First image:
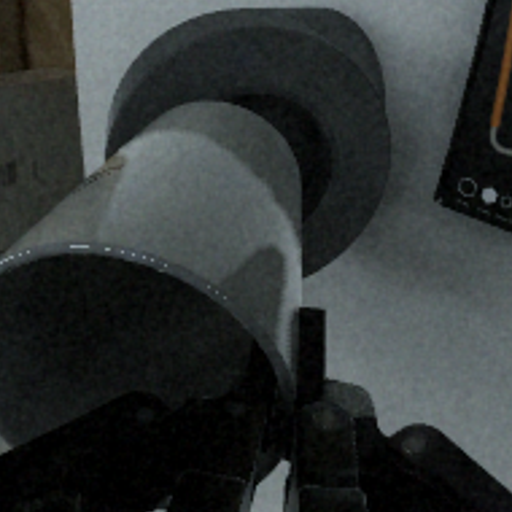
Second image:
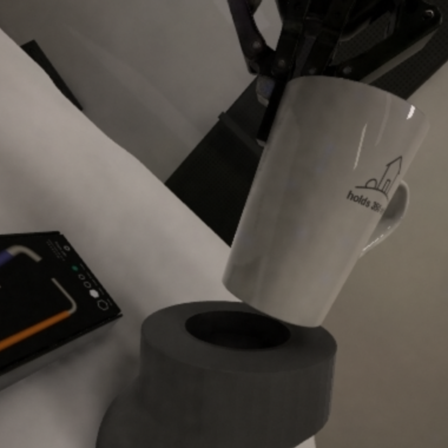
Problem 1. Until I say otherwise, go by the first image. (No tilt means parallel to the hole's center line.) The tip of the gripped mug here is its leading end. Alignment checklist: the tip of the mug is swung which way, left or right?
right
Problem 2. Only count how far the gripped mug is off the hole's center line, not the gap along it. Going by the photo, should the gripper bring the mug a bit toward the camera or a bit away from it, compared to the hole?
A bit away from the camera, 13.8 mm.
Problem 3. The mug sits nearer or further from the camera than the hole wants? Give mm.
Nearer, 13.8 mm.
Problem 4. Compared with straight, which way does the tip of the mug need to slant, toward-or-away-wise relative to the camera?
Toward the camera
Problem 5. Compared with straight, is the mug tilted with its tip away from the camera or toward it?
It's tilted with its tip away from the camera.
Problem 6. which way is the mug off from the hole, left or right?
left
